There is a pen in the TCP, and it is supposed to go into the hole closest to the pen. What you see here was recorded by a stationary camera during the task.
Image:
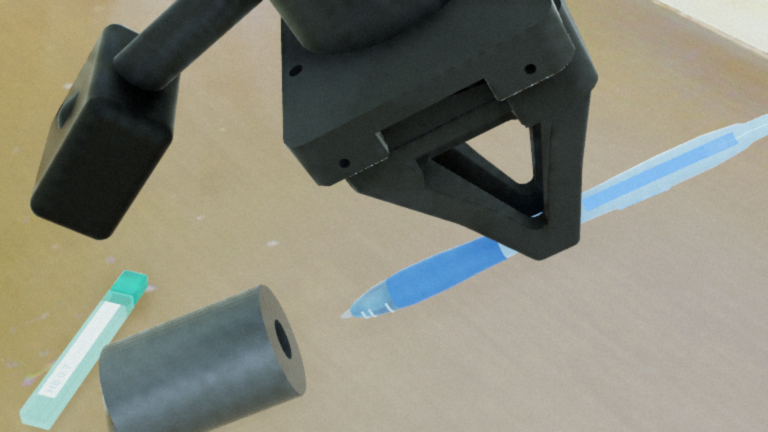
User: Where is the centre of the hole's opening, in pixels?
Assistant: [283, 339]

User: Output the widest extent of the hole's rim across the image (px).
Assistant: 42

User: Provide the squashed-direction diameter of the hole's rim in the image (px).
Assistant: 9

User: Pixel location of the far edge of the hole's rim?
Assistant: [287, 337]

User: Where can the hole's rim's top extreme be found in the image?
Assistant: [275, 319]

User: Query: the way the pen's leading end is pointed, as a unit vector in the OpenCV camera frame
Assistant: [-0.87, 0.42, 0.25]

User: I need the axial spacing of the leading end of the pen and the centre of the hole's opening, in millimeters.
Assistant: 18.6

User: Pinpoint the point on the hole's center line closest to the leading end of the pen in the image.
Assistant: [338, 317]

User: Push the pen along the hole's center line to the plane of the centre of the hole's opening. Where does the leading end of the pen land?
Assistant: [287, 338]

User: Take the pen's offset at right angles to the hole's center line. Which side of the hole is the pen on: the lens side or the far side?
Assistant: the far side

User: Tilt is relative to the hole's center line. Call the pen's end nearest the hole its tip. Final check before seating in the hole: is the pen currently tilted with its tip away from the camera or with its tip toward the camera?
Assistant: It is tilted with its tip 10° away from the camera.

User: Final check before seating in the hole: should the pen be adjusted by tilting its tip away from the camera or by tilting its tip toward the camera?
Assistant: It should be adjusted by tilting its tip 10° toward the camera.

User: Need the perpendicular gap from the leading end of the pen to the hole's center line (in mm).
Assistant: 6.4
